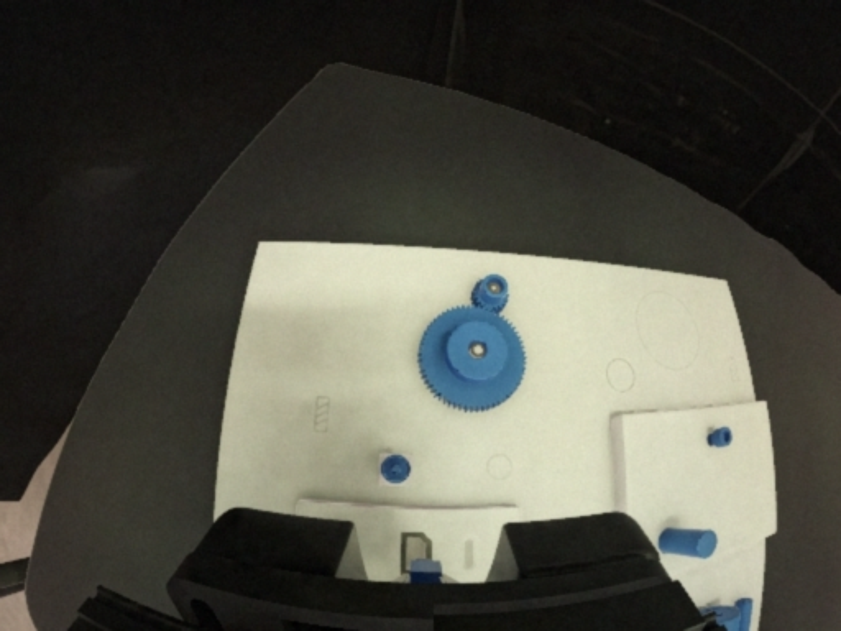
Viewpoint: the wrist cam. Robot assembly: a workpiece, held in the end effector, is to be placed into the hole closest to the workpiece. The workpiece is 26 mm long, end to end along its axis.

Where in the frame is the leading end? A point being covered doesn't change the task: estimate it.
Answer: (424, 575)
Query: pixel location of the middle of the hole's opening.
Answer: (416, 554)
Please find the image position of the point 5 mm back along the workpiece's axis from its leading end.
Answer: (424, 579)
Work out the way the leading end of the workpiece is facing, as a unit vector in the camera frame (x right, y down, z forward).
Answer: [0.01, 0.34, 0.94]
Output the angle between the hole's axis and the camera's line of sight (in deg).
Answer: 11.9°
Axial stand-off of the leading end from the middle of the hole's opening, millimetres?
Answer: Hard to tell when looking along the axis: roughly 14 to 35 mm. A look from the side would settle it.
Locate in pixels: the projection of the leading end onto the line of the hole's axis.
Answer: (419, 564)
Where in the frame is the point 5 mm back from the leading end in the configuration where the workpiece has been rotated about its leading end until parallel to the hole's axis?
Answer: (425, 578)
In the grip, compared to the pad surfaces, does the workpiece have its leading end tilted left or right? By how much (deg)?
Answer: Left, 0.3°
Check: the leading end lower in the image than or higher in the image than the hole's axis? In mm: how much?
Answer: Lower, 5.3 mm
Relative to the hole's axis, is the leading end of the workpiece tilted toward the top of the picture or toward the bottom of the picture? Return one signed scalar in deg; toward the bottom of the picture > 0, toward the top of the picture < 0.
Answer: -4.2
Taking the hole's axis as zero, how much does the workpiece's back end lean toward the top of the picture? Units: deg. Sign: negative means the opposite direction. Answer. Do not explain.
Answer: -4.2
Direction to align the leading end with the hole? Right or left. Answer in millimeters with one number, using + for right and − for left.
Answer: -2.1
